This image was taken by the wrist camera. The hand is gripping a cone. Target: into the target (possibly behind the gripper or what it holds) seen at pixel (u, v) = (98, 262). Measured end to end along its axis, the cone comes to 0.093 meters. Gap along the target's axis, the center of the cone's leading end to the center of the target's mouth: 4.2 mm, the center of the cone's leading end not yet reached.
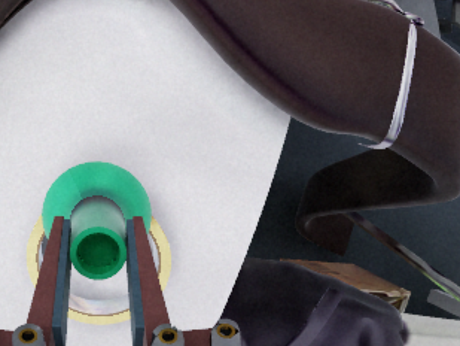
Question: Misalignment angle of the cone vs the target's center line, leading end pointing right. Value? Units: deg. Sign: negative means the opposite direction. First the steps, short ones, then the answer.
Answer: Leading end at (96, 215)
50 mm back along its center line: (98, 233)
If it were straight, that would be at (91, 233)
The difference has a component of 6.3 px right
At about 1.96 px/mm, that's 6.3 / 1.96 = 3.2 mm
Its tail end leans asin(3.2 / 50) = 4° that way, so its leading end points left
Answer: -4
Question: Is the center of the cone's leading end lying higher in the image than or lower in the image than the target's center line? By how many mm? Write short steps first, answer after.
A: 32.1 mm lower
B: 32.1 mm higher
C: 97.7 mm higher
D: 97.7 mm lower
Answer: Leading end at (96, 215), target at (98, 262)
Gap along the axis ≈ 4.2 mm
Pushed straight in, it lands at (97, 214)
Its miss has a component of 47.5 px up in the image
Scale that way ≈ 1.48 px/mm
Offset = 47.5 / 1.48 = 32.1 mm
Answer: B
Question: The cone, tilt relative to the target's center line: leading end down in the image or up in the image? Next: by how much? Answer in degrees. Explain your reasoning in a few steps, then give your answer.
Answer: Leading end at (96, 215)
50 mm back along its center line: (98, 233)
If it were straight, that would be at (91, 233)
The difference has a component of 0.4 px down in the image
At about 1.89 px/mm, that's 0.4 / 1.89 = 0.2 mm
Its tail end leans asin(0.2 / 50) = 0° that way
Answer: 0°
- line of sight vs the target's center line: 17°
